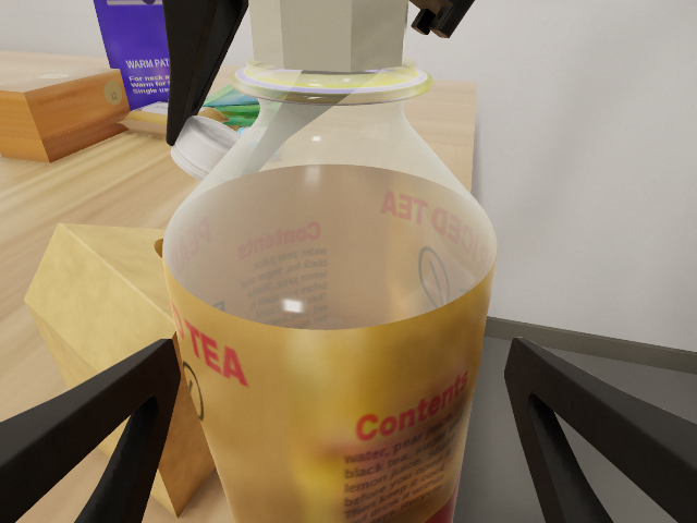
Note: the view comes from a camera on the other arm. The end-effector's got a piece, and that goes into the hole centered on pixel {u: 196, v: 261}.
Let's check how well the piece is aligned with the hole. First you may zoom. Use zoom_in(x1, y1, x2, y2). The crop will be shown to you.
zoom_in(90, 80, 310, 300)
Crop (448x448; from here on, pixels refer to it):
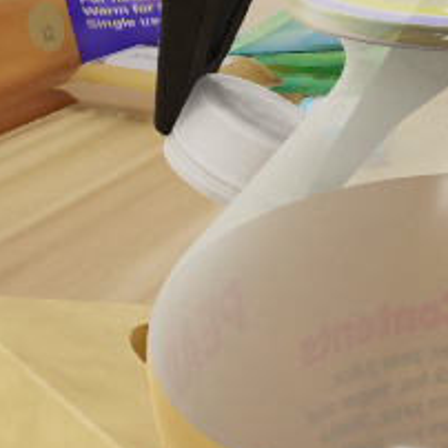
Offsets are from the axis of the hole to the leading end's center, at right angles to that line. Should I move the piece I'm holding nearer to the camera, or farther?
I should move it nearer.
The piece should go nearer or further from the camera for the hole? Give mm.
Nearer, 21.4 mm.
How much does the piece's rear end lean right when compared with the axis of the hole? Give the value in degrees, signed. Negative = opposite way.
-1
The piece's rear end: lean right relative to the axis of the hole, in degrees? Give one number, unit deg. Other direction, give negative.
-1
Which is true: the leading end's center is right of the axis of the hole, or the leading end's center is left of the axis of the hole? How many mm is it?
left, 13.5 mm
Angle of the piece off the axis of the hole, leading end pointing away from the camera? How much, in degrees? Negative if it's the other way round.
13
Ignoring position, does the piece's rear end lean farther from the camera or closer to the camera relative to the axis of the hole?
closer
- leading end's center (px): [236, 178]
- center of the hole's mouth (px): [216, 369]
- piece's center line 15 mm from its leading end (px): [266, 116]
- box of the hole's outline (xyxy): [129, 323, 294, 418]
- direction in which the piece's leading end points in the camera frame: [-0.54, 0.74, 0.41]
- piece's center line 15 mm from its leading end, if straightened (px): [269, 114]
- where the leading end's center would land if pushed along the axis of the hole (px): [169, 308]
